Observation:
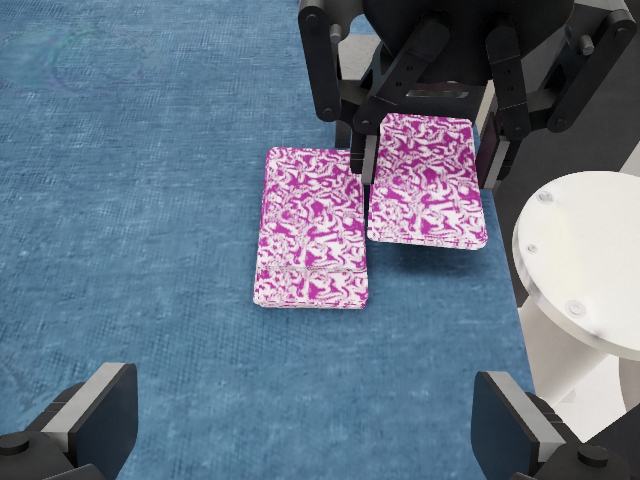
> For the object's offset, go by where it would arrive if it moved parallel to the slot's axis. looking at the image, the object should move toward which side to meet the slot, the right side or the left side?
the left side
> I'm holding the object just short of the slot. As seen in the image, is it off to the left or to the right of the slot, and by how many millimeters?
To the right, 3.3 mm
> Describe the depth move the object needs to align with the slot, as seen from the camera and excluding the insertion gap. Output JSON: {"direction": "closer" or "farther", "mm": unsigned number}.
{"direction": "closer", "mm": 11.3}
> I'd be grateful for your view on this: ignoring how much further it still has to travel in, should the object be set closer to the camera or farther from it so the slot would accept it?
closer
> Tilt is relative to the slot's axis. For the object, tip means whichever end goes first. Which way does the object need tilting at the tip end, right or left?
Left
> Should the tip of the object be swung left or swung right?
It should be swung left.
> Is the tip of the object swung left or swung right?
It's swung right.
